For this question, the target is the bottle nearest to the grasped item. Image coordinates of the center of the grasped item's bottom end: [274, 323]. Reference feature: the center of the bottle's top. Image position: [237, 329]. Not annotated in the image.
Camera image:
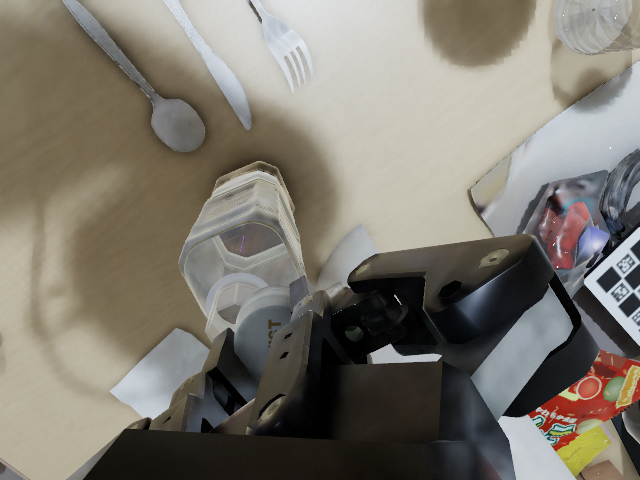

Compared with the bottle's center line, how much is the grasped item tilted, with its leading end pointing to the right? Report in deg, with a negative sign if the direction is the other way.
1
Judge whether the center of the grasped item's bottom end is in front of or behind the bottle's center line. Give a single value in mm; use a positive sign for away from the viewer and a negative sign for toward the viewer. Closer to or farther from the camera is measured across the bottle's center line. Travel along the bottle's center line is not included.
-6.9
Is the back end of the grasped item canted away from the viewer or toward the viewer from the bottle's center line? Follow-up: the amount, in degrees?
toward, 11 degrees
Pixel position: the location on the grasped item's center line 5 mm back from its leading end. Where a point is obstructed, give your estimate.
[274, 328]
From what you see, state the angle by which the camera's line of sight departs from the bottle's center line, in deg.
31 degrees
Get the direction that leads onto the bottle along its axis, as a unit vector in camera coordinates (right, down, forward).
[-0.10, -0.34, 0.93]
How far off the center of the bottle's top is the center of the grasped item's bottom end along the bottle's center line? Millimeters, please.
5.9 mm
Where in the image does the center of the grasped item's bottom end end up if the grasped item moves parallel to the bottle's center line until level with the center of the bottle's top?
[274, 316]
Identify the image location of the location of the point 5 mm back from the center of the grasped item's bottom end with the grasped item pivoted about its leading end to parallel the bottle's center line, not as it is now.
[274, 330]
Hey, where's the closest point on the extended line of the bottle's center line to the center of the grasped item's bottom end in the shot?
[236, 337]
